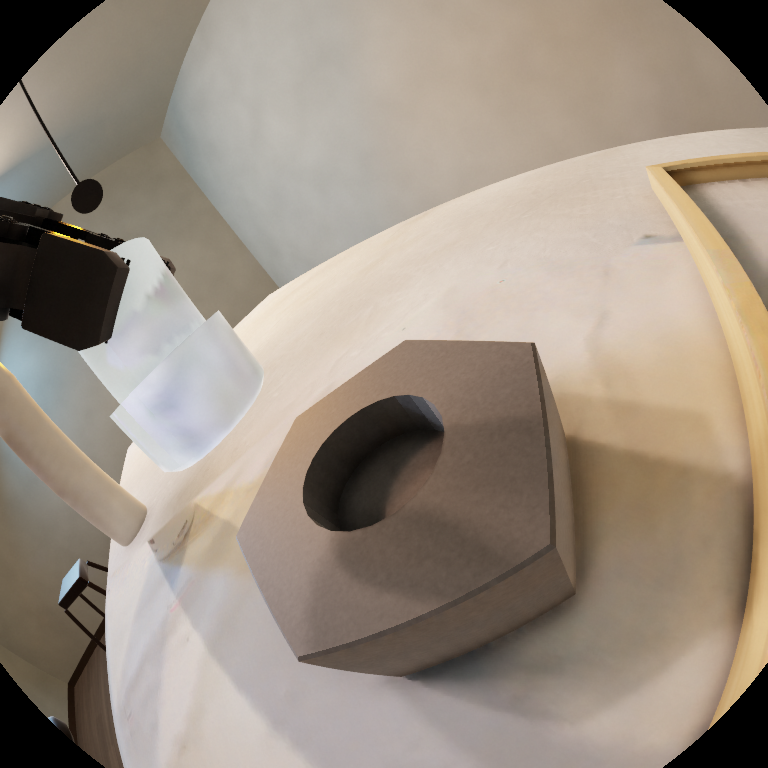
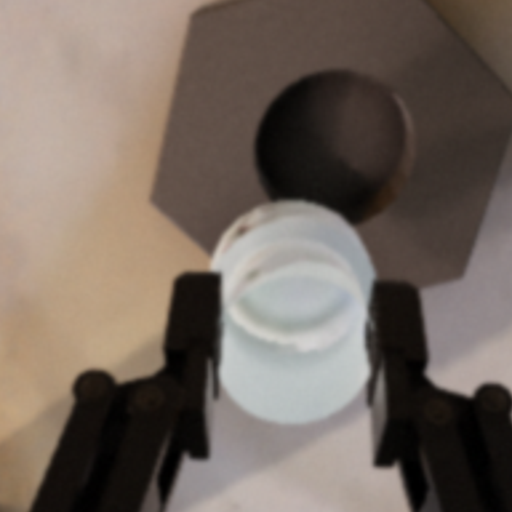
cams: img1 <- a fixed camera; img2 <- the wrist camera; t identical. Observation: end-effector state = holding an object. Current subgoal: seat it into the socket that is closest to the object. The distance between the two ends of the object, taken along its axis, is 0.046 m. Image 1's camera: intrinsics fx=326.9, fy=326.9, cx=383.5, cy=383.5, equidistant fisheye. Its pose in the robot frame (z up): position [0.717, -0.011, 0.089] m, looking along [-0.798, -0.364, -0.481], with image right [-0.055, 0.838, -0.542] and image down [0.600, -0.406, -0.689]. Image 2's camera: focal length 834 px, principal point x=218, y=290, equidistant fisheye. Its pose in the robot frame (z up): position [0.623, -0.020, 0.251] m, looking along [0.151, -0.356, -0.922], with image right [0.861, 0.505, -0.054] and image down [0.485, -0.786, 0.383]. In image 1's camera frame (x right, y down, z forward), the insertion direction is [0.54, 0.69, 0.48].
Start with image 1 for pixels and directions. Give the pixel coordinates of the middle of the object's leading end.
x=214, y=421
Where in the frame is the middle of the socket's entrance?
x=366, y=456
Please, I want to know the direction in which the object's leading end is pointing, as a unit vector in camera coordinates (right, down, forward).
[0.51, 0.73, 0.47]
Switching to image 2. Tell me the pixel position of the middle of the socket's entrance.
x=335, y=150
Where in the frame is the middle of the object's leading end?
x=289, y=276
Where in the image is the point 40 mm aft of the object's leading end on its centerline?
x=292, y=343
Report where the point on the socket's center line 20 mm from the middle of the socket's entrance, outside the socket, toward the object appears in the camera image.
x=342, y=169
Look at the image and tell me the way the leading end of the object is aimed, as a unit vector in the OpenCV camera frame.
[0.06, -0.33, 0.94]
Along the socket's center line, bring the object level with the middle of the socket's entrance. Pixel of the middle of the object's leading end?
x=286, y=236
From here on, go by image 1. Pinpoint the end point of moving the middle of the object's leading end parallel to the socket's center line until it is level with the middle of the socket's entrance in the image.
x=291, y=487
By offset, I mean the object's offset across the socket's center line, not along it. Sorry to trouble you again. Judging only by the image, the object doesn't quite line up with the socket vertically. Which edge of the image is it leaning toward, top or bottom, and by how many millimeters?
Bottom, 19.6 mm
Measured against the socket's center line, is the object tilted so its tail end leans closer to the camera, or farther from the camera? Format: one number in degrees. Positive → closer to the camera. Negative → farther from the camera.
0
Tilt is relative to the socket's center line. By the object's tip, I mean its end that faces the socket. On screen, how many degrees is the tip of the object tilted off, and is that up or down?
3°, down
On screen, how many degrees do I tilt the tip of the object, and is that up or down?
3°, up
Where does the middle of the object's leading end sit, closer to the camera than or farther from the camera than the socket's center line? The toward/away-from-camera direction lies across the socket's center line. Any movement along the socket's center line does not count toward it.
Farther
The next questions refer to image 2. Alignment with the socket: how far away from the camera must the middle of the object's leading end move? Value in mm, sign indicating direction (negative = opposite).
-20.6
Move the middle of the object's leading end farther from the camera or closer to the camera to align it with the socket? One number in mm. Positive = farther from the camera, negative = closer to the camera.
-20.6
